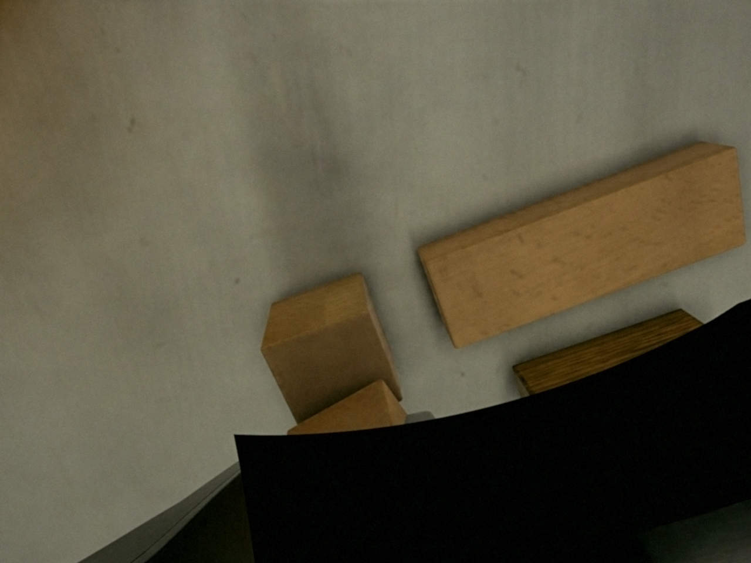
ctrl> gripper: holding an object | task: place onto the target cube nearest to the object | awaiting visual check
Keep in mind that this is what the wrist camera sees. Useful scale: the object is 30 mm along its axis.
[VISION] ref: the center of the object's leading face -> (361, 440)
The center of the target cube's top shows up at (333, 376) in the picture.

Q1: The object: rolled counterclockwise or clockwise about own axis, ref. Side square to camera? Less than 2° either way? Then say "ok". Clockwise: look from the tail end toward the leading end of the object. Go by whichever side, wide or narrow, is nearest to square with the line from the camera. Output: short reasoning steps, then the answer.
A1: Across its leading end, its midline runs from (315, 464) to (408, 414)
Square to the camera, that would run from (307, 448) to (414, 431)
So it's rolled about 25° counterclockwise
Final answer: Counterclockwise
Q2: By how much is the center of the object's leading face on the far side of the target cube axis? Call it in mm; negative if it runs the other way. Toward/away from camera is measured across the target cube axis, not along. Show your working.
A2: Leading end at (361, 440), target cube at (333, 376)
Gap along the axis ≈ 3.0 mm
Pushed straight on, it lands at (360, 433)
Its miss has a component of 58.7 px to the far side
Scale that way ≈ 3.11 px/mm
Offset = 58.7 / 3.11 = 18.9 mm
Final answer: 18.9
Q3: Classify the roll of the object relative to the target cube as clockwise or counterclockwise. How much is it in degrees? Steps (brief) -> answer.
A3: Across its leading end, its midline runs from (315, 464) to (408, 414)
Matched to the target cube, that would run from (310, 457) to (412, 422)
So it's rolled about 11° counterclockwise
Final answer: Counterclockwise, 11°
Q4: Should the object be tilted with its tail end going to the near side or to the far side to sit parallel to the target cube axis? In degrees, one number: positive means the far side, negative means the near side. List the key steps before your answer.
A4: If it were straight, the object would be seen about 38° from end-on
It's seen about 41° from end-on
Its tail end leans 41 - 38 = 3° to the far side, so its leading end points to the near side
Final answer: -3
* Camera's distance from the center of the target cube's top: 14.7 cm
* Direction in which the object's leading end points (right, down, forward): [-0.11, -0.40, 0.91]
